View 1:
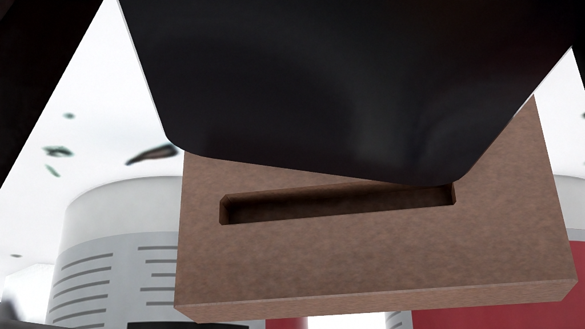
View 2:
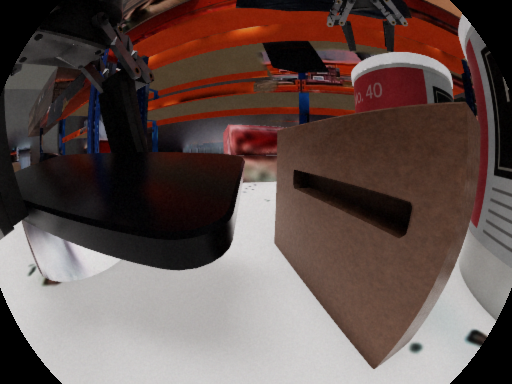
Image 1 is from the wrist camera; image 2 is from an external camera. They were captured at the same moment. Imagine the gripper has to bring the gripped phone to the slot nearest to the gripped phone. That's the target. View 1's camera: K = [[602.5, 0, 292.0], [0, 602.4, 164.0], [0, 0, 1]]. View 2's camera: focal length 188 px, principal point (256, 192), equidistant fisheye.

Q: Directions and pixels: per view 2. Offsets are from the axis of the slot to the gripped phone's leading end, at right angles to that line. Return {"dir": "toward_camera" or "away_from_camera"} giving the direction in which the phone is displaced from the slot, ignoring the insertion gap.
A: {"dir": "toward_camera"}

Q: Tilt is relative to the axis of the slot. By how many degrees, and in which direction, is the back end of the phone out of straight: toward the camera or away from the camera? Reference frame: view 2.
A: 12°, away from the camera

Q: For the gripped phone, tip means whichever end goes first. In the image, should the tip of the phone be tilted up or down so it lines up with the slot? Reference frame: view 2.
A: up

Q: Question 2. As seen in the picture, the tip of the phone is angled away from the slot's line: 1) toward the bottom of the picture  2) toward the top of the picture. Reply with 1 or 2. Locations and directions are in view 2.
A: 1

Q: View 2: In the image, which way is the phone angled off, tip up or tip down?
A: Tip down

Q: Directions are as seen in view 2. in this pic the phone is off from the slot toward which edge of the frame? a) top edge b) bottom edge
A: a

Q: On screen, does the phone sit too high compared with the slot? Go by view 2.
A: Yes
